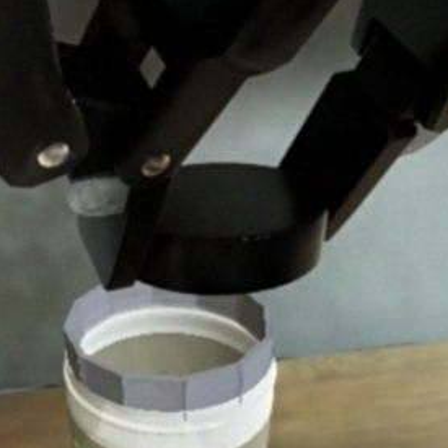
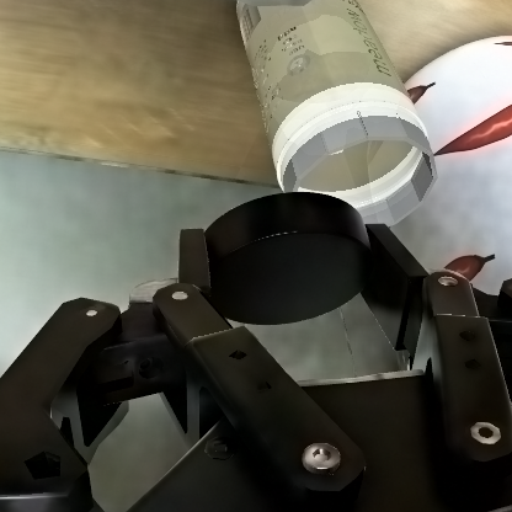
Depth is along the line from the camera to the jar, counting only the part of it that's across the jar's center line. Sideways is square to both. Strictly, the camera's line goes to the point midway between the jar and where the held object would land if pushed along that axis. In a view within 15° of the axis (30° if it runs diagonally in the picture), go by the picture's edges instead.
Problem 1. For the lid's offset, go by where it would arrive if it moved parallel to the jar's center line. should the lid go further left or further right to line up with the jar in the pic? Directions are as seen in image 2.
further right

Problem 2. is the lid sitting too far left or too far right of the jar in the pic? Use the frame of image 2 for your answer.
too far left

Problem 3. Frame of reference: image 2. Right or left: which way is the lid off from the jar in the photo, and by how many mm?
Left, 27.5 mm

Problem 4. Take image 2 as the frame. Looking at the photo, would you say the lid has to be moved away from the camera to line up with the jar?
No
